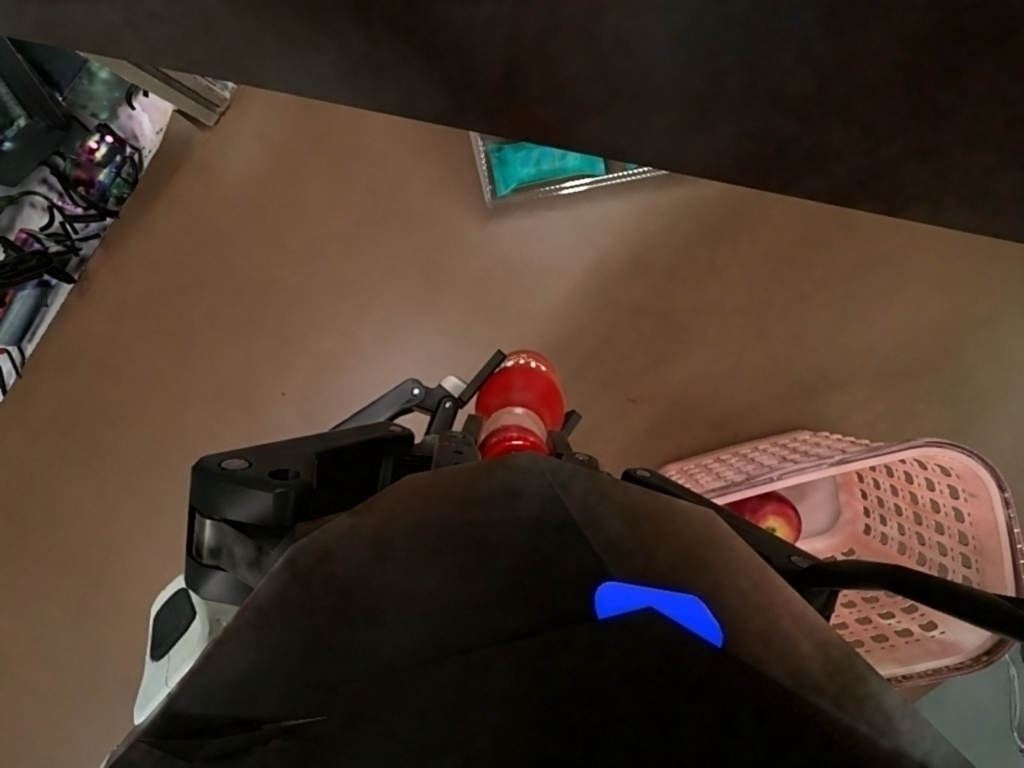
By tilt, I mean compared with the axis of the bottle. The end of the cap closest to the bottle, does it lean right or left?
It leans left.
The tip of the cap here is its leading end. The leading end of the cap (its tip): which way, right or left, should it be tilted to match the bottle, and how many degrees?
Right, 5°
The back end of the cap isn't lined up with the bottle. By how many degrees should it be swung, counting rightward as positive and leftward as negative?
-5°
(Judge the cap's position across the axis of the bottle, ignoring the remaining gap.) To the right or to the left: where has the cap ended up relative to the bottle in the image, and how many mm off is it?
To the right, 0.9 mm
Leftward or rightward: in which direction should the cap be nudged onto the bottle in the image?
Leftward
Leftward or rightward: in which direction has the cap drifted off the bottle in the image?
Rightward
